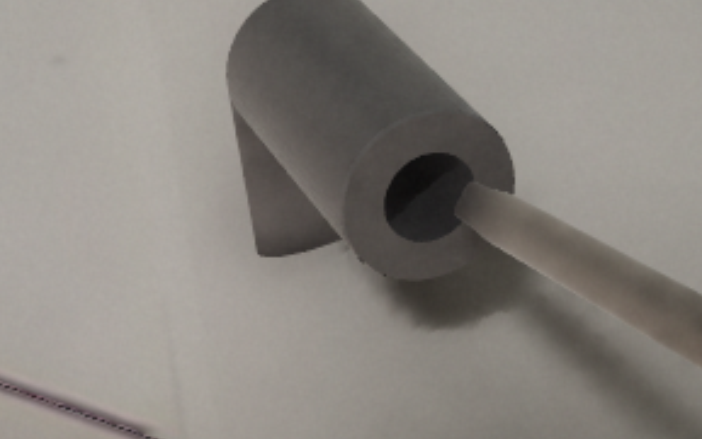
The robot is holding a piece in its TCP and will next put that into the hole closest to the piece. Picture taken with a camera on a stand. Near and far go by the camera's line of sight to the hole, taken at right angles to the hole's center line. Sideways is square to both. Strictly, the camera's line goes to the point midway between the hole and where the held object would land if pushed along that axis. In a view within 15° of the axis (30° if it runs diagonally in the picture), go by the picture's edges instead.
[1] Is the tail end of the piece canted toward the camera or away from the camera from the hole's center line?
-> Toward
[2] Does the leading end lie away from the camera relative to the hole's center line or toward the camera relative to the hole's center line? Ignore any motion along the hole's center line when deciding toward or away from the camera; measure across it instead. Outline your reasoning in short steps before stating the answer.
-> Leading end at (462, 196), hole at (429, 197)
Gap along the axis ≈ 5.7 mm
Pushed straight in, it lands at (439, 172)
Its miss has a component of 12.5 px toward the camera
Scale that way ≈ 8.48 px/mm
Offset = 12.5 / 8.48 = 1.5 mm
=> Toward
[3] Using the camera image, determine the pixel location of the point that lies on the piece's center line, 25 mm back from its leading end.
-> (563, 253)
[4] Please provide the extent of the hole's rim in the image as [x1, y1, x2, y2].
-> [384, 152, 475, 241]
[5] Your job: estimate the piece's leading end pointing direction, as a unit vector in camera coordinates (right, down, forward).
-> [-0.23, -0.14, 0.96]
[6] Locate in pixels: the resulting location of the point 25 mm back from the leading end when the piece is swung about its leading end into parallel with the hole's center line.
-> (580, 320)
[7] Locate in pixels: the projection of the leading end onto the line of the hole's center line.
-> (453, 222)
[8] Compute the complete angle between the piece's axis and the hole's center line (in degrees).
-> 15°
